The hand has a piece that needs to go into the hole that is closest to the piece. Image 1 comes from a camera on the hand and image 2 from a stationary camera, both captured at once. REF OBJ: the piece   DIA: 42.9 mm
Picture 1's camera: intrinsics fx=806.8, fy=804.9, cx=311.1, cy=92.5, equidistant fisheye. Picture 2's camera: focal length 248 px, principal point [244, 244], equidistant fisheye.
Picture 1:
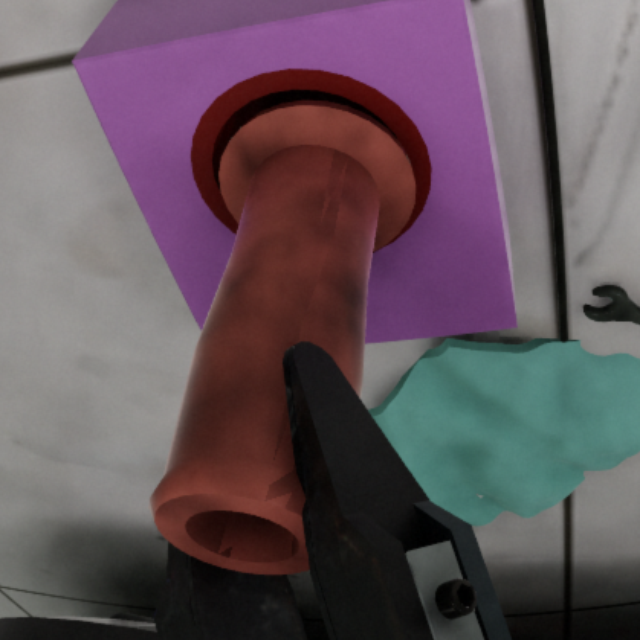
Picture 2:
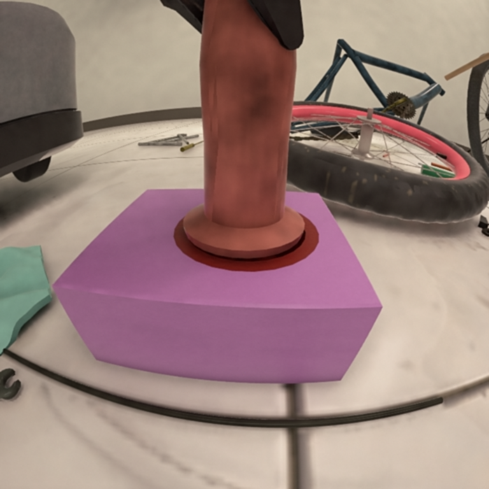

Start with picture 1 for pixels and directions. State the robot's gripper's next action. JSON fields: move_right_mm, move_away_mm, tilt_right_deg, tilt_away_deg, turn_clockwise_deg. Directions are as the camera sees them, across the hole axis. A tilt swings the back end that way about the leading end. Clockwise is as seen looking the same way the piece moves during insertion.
{"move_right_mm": -2.2, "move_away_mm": -0.1, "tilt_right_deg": 0, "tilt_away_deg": 0, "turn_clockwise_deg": 0}
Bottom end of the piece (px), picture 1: [317, 180]
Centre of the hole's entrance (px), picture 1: [309, 174]
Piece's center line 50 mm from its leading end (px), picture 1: [281, 355]
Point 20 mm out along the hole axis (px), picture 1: [296, 234]
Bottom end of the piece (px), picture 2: [243, 225]
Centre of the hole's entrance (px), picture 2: [246, 227]
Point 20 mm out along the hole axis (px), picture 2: [247, 174]
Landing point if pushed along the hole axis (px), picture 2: [243, 229]
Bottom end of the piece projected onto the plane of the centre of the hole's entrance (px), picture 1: [318, 176]
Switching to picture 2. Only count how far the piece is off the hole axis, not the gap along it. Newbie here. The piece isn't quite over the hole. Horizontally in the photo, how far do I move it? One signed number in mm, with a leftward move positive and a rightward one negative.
-1 mm
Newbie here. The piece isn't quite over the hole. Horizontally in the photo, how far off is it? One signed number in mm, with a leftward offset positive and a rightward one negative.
+1 mm
